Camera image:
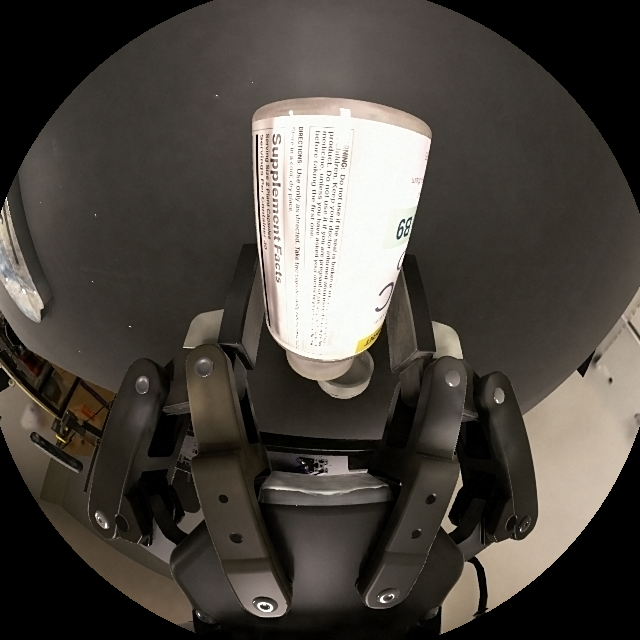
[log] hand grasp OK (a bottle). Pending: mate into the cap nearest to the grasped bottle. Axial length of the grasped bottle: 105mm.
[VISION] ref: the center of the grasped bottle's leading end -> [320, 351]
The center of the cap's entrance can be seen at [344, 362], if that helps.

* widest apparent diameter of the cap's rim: 51 px
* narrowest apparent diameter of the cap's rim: 41 px
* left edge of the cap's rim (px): [319, 361]
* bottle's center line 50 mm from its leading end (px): [328, 266]
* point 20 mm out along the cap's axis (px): [347, 343]
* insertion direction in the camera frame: [0.00, 0.73, 0.68]
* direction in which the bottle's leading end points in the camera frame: [-0.06, 0.72, 0.69]
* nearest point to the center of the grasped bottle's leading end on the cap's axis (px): [349, 326]
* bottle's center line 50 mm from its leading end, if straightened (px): [320, 265]
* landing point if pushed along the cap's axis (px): [320, 385]
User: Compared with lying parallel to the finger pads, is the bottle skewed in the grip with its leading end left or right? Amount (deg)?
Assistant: right, 1°
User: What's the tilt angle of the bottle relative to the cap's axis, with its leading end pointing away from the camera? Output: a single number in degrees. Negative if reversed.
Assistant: 1
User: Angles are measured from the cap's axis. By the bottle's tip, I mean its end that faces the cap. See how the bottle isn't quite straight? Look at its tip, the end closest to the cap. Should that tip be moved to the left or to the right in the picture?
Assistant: Right
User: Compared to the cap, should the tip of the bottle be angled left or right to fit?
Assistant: Right.
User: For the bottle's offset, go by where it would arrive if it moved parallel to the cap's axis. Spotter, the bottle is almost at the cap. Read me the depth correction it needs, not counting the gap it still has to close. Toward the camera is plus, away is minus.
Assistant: -19.6 mm
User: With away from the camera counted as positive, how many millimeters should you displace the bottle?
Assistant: 19.6 mm
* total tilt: 4°
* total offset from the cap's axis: 2.46 cm
